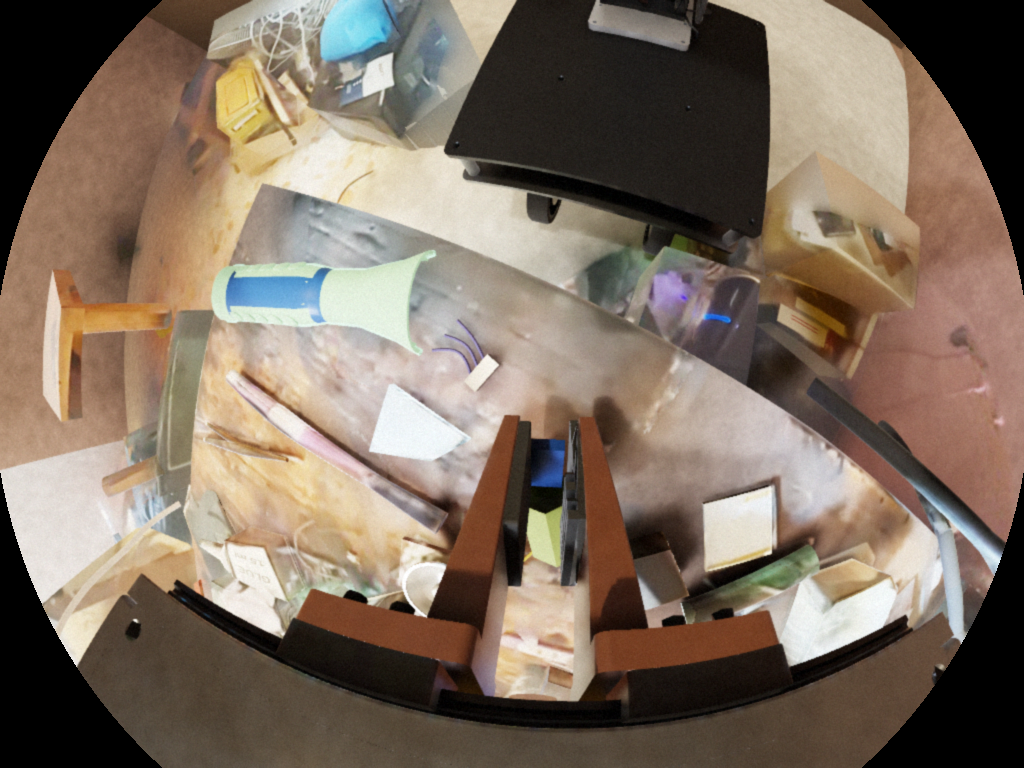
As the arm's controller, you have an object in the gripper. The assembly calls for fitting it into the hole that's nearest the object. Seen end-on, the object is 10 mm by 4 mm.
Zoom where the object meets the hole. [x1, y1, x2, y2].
[510, 410, 620, 520]
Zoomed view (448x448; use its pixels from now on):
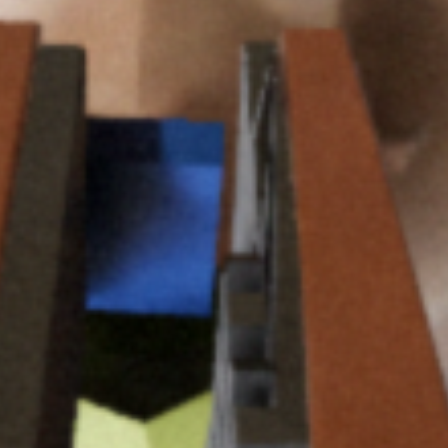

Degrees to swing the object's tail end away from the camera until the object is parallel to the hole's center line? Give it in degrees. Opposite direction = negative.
13.5

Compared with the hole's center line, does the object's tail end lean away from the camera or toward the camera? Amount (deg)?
toward, 13.5°

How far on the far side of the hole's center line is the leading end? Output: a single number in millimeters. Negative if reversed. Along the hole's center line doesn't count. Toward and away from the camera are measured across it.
1.9

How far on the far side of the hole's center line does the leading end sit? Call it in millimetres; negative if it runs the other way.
1.9

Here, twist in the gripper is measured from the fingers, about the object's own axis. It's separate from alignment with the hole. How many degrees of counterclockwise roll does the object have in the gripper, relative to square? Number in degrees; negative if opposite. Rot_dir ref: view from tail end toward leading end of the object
-1.6

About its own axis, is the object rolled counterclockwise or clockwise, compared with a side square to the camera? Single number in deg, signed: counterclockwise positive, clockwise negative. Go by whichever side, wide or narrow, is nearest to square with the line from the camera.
-2.7

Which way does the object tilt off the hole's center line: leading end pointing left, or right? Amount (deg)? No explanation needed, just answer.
left, 7.1°

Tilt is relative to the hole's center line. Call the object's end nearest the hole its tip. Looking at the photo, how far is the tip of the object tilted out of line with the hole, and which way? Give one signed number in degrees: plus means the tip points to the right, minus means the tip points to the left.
-7.1°
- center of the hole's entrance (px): [150, 330]
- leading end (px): [146, 291]
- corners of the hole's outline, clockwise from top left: [84, 314], [219, 304], [218, 346], [79, 356]
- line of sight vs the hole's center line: 45.9°
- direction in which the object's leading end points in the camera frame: [0.06, 0.77, 0.64]
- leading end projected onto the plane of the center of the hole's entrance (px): [150, 313]
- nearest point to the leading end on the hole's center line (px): [145, 308]
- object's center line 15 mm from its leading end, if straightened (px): [115, 139]
